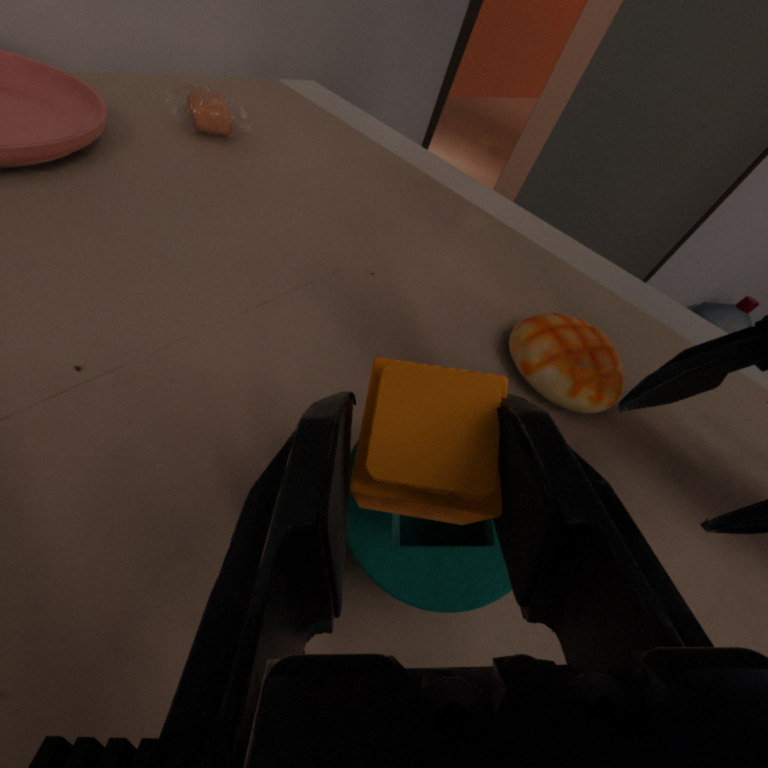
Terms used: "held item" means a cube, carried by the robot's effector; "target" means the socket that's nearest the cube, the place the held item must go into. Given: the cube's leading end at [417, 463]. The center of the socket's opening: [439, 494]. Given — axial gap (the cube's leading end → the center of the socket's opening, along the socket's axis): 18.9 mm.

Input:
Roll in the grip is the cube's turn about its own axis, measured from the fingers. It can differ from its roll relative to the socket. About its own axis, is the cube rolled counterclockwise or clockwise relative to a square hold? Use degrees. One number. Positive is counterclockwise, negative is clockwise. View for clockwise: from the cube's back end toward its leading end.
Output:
-9
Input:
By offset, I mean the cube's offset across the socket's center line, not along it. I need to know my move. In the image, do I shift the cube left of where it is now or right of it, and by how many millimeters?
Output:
Right of it, 6 mm
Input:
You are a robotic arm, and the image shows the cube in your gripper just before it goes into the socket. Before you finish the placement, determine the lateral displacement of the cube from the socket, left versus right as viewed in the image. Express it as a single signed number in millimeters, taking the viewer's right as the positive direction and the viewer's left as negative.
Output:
-6 mm
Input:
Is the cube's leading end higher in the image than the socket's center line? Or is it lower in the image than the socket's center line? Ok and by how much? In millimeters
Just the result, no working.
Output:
Higher, 7 mm
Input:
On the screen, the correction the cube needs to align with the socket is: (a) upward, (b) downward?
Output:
(b) downward
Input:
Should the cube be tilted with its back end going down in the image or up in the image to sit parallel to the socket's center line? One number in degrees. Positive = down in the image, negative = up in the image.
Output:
-1
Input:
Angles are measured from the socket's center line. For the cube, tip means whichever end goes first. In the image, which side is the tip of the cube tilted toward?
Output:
Left
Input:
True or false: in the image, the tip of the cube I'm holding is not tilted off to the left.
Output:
False
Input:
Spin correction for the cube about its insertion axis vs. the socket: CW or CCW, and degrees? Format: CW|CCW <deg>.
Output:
CCW 9
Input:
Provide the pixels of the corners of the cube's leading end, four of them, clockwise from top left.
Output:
[375, 407], [472, 422], [464, 525], [358, 507]
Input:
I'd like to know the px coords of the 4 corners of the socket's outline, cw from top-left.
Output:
[391, 448], [484, 445], [494, 546], [392, 546]
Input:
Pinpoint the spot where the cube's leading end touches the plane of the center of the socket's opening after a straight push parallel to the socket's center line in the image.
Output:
[421, 474]
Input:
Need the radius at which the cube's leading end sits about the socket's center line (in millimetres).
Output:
9 mm
